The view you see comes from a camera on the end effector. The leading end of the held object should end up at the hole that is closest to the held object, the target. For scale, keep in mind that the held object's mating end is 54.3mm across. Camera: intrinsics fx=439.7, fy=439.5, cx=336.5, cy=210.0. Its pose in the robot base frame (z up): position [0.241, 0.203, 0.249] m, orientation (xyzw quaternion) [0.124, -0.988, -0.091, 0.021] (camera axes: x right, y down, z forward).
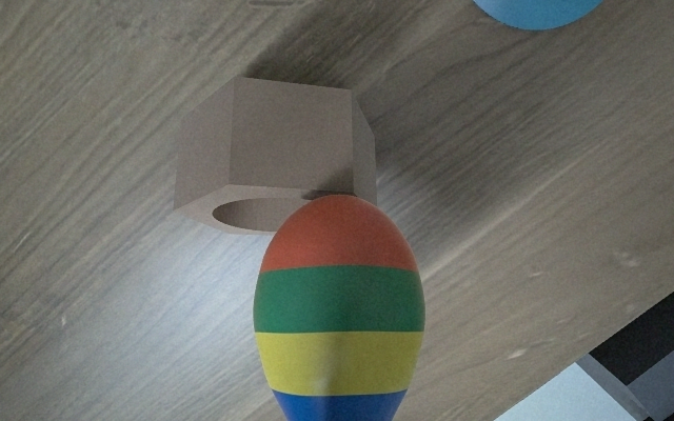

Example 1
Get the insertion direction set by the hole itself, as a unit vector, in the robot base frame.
[0.23, -0.87, -0.44]
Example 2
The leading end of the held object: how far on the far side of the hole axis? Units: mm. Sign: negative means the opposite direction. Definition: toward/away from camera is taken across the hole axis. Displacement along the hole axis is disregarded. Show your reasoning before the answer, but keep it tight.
Leading end at (338, 197), hole at (280, 217)
Gap along the axis ≈ 0.4 mm
Pushed straight in, it lands at (338, 196)
Its miss has a component of 21.1 px closer to the camera
Scale that way ≈ 0.7 px/mm
Offset = 21.1 / 0.7 = 30.1 mm
Final answer: -30.1
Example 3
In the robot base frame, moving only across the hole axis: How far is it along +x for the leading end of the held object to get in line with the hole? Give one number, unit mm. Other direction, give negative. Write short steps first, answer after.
Move right ≈ -22.5 mm, along [-0.97, -0.23, -0.05]
Move farther from the camera ≈ 30.2 mm, along [-0.06, 0.44, -0.90]
x: -22.5 × -0.97 + 30.2 × -0.06 = 20.0 mm
Final answer: +20.0
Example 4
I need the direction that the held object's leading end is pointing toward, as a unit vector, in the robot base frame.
[0.22, -0.86, -0.46]
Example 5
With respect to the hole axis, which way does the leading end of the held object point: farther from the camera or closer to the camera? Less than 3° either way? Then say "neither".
neither
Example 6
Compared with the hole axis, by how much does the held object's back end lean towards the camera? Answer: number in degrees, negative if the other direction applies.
+1
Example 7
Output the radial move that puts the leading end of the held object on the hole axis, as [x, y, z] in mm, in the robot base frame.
[20.0, 18.5, -26.0]
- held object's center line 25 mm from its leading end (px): (338, 265)
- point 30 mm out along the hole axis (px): (279, 288)
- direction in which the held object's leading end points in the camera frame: [-0.01, -0.96, 0.29]
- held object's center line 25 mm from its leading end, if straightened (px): (339, 266)
